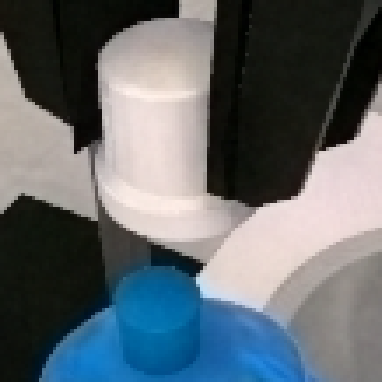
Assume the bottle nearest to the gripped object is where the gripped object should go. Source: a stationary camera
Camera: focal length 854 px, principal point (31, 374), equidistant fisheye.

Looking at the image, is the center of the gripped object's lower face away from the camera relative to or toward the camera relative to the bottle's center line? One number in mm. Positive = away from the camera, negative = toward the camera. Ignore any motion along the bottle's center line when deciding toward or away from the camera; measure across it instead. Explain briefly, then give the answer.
Leading end at (183, 183), bottle at (157, 296)
Gap along the axis ≈ 25.6 mm
Pushed straight on, it lands at (187, 298)
Its miss has a component of 2.9 px toward the camera
Scale that way ≈ 4.29 px/mm
Offset = 2.9 / 4.29 = 0.7 mm
Final answer: -0.7
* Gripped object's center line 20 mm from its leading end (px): (173, 73)
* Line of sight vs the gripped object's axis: 49 deg
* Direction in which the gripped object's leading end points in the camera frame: [0.18, 0.58, 0.79]
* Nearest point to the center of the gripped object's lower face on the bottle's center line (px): (148, 182)
